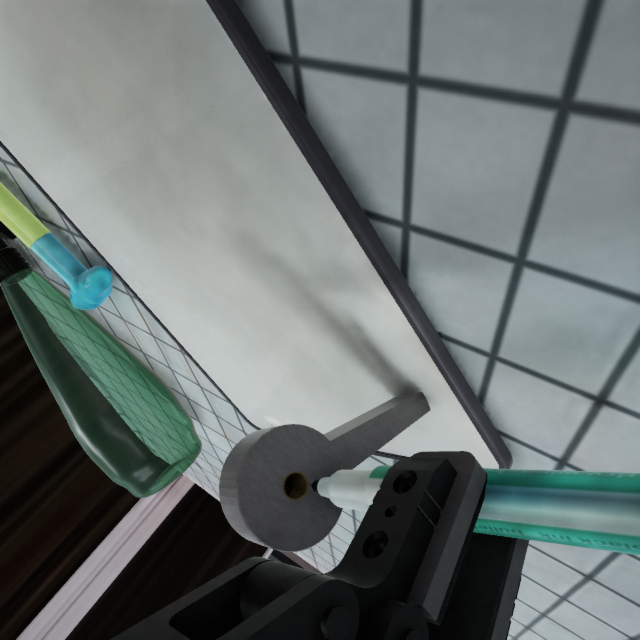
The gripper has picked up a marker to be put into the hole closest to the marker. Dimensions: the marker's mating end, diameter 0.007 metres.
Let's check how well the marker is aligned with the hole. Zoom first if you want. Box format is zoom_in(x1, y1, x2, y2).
zoom_in(260, 440, 370, 550)
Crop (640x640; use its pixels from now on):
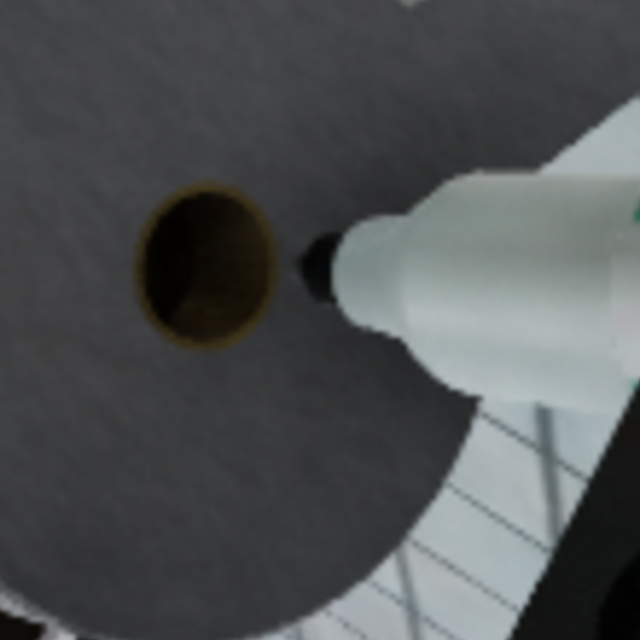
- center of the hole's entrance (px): [207, 266]
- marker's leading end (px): [301, 266]
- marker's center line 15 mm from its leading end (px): [462, 280]
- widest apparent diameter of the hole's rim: 150 px
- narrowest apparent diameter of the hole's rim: 127 px
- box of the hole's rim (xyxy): [142, 192, 269, 341]
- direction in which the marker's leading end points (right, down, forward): [-0.63, 0.21, 0.75]
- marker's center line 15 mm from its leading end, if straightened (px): [423, 275]
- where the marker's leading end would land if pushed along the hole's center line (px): [287, 266]
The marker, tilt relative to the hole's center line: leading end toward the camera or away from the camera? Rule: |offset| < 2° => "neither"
toward
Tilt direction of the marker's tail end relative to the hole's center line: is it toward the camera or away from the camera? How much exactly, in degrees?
11° away
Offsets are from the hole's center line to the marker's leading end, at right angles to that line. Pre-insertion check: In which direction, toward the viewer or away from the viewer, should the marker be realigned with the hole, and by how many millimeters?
Toward the viewer, 5.5 mm
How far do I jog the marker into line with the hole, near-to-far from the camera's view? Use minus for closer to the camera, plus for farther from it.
-5.5 mm
